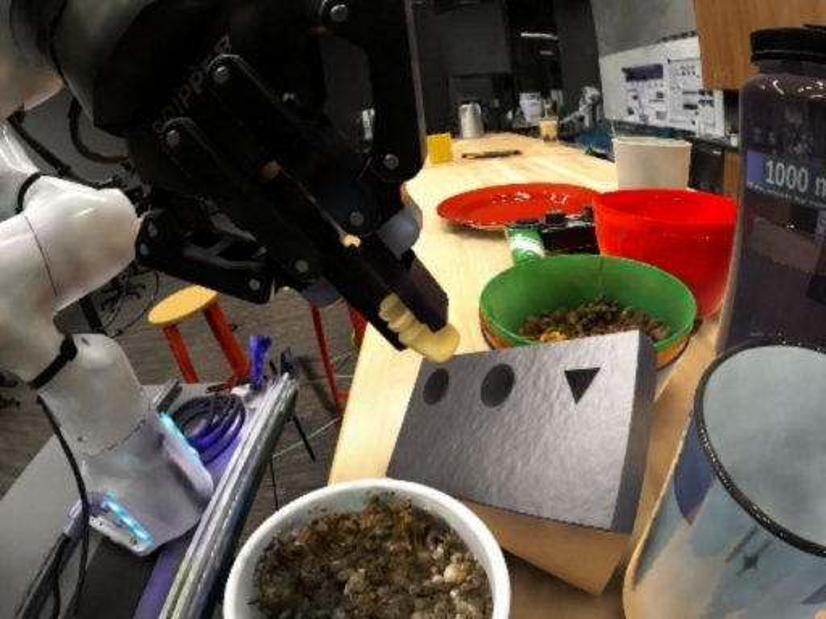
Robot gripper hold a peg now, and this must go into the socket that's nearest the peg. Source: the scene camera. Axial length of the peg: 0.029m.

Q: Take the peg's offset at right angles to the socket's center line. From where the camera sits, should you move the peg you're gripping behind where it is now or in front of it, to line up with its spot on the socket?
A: In front
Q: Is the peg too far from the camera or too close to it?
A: Too far from the camera, by 8.1 mm.
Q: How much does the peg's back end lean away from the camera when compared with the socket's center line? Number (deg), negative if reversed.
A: 0
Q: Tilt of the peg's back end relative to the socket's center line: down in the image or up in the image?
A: Up
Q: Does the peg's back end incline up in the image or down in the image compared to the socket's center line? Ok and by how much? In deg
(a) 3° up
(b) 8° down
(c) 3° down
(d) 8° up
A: a
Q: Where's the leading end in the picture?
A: [447, 346]
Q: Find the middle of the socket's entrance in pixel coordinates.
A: [496, 385]
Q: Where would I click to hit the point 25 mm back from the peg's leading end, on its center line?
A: [395, 310]
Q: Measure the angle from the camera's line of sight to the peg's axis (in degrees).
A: 55°
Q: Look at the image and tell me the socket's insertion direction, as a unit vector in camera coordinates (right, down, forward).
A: [0.75, 0.47, 0.46]
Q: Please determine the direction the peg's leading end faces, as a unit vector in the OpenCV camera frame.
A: [0.72, 0.52, 0.47]
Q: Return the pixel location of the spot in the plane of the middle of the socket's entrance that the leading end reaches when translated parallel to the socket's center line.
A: [488, 370]
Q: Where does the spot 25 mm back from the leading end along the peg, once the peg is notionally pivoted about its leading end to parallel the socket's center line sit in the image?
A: [392, 313]
